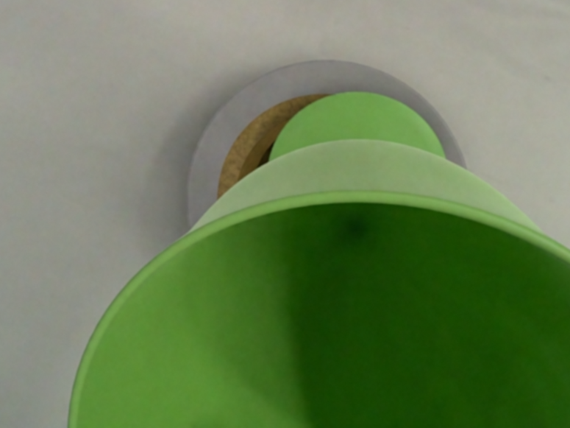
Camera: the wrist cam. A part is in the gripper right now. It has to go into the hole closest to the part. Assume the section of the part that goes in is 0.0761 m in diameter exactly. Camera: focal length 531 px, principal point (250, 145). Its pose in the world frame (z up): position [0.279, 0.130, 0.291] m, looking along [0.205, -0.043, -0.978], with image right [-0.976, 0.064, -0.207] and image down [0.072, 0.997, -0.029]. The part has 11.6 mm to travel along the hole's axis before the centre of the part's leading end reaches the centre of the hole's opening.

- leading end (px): (354, 180)
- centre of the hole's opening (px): (320, 201)
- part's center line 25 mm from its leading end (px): (355, 196)
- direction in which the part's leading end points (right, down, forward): [0.18, -0.18, 0.97]
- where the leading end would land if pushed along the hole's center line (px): (355, 179)

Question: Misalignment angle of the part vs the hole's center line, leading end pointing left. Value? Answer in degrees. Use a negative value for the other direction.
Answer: 1.2

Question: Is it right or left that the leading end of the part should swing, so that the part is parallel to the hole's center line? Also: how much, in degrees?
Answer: right, 1.2°

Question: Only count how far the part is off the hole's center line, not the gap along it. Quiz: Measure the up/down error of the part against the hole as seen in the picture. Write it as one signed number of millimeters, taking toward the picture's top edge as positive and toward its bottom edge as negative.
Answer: +10.2 mm

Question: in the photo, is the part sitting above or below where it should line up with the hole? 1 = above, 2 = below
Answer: 1

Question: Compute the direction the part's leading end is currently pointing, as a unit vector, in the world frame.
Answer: [0.01, -0.21, -0.98]

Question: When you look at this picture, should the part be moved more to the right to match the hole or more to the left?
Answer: left

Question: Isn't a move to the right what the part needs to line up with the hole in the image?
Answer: No

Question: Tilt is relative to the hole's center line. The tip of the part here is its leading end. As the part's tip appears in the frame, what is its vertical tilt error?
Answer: Tip tilted up

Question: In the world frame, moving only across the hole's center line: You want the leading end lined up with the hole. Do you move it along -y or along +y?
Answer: +y

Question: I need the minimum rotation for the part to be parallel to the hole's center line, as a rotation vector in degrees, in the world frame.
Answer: [12, 0, 0]
